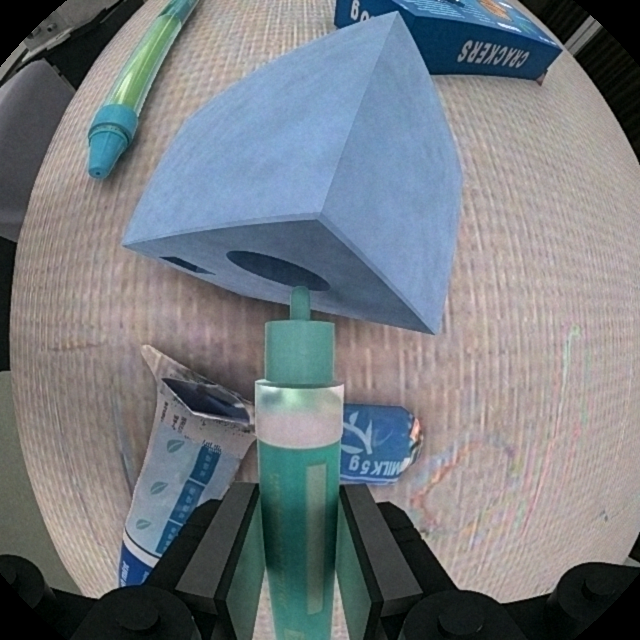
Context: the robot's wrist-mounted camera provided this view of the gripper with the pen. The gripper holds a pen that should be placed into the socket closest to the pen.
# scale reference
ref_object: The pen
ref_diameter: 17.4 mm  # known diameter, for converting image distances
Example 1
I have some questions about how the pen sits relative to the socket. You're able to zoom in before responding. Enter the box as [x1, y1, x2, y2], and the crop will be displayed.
[110, 220, 490, 600]
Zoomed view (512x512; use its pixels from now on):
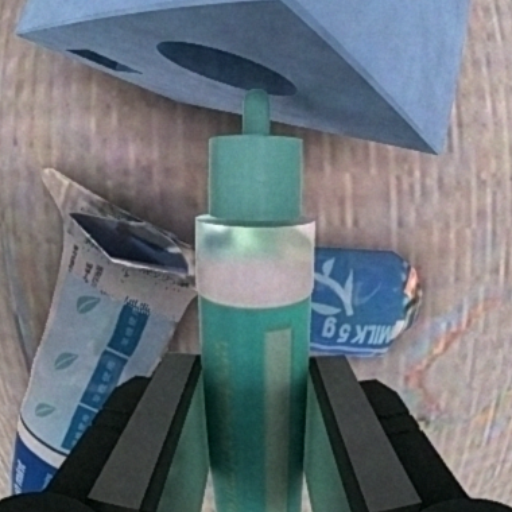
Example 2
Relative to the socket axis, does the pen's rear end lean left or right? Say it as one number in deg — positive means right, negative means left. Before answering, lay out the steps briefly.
Leading end at (257, 88)
50 mm back along its center line: (256, 398)
If it were straight, that would be at (173, 381)
The difference has a component of 82.2 px right
At about 6.06 px/mm, that's 82.2 / 6.06 = 13.6 mm
Its rear end leans asin(13.6 / 50) = 16° that way, so its leading end points left
Answer: 16
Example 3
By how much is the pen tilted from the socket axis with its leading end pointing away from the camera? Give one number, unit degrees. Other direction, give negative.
3
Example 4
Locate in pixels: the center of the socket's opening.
(226, 71)
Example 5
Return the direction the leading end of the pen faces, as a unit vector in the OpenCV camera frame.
[0.01, -0.99, 0.10]
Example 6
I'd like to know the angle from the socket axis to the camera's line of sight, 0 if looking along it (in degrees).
78 degrees
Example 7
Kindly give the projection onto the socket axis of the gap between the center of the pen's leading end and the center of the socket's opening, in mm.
1.1 mm
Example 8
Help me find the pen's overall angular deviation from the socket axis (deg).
16 degrees
